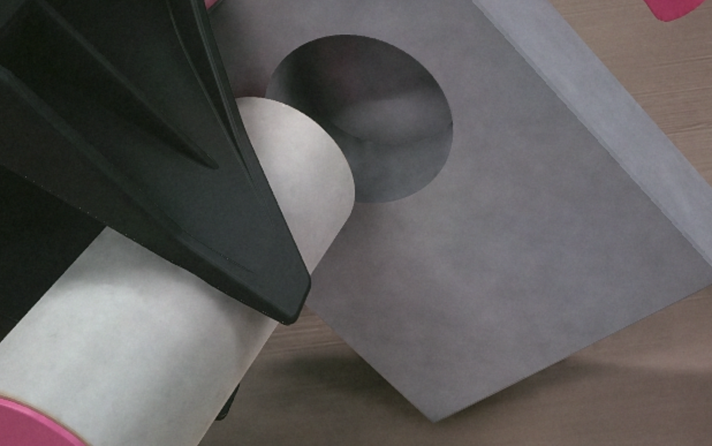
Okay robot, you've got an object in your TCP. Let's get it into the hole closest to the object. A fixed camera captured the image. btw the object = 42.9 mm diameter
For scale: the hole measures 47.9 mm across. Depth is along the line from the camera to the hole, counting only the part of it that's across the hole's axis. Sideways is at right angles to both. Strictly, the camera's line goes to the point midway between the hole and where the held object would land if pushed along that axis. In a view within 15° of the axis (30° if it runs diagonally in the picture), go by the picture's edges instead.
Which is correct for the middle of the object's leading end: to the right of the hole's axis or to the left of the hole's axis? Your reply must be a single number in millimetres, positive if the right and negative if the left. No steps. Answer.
-12.4
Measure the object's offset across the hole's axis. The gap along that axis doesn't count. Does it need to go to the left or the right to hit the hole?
right
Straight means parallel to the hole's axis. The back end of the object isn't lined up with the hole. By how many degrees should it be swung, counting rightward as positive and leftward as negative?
+7°
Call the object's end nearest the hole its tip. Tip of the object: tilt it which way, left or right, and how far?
7° to the left
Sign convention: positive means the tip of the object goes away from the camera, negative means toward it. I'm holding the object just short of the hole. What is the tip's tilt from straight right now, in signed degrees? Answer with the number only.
-8
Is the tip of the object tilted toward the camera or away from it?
toward
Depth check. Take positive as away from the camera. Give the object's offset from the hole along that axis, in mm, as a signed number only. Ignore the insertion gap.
+16.9
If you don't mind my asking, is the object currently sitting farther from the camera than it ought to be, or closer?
farther
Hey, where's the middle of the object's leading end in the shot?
[278, 167]
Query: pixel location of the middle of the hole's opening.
[357, 123]
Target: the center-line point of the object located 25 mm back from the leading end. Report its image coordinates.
[230, 228]
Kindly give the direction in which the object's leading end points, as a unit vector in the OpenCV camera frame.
[0.40, -0.60, 0.69]
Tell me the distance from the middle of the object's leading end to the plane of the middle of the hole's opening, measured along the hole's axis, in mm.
8.6 mm
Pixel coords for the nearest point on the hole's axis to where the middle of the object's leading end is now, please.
[348, 141]
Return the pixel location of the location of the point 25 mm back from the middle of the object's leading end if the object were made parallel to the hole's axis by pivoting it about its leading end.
[246, 225]
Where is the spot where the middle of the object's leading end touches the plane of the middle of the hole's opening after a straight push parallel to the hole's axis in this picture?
[288, 149]
